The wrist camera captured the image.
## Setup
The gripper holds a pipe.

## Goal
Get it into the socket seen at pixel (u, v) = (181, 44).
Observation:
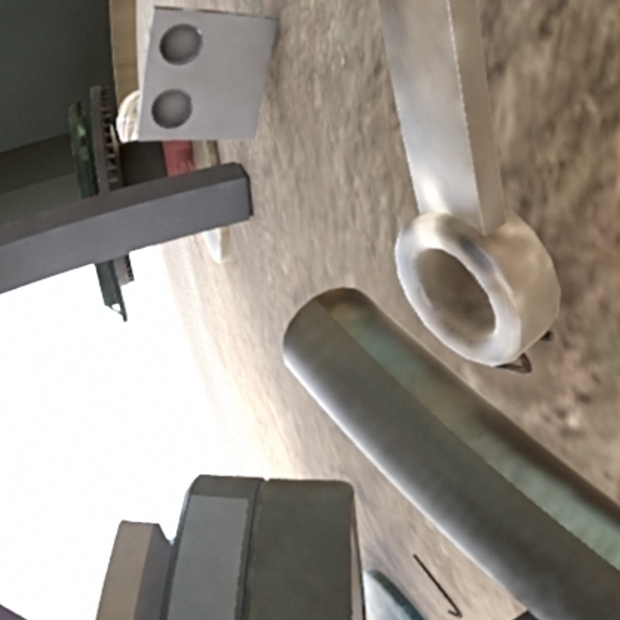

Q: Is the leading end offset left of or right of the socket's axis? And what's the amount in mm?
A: Left, 7 mm
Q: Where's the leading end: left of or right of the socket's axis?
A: Left
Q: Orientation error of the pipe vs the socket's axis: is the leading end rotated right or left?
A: Left
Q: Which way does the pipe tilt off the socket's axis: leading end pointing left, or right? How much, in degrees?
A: Left, 8 degrees
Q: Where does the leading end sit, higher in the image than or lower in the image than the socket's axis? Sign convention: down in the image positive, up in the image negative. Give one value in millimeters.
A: 15
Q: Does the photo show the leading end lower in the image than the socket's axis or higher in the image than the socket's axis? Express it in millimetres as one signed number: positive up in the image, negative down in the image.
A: -15
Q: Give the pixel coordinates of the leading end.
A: (327, 330)
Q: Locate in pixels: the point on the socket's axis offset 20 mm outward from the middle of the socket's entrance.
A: (185, 51)
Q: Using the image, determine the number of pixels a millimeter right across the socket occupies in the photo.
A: 1.6
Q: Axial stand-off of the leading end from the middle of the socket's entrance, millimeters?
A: Hard to tell when looking along the axis: roughly 247 to 287 mm. A look from the side would help.
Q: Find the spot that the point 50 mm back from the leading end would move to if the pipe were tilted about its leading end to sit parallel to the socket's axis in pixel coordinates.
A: (434, 476)
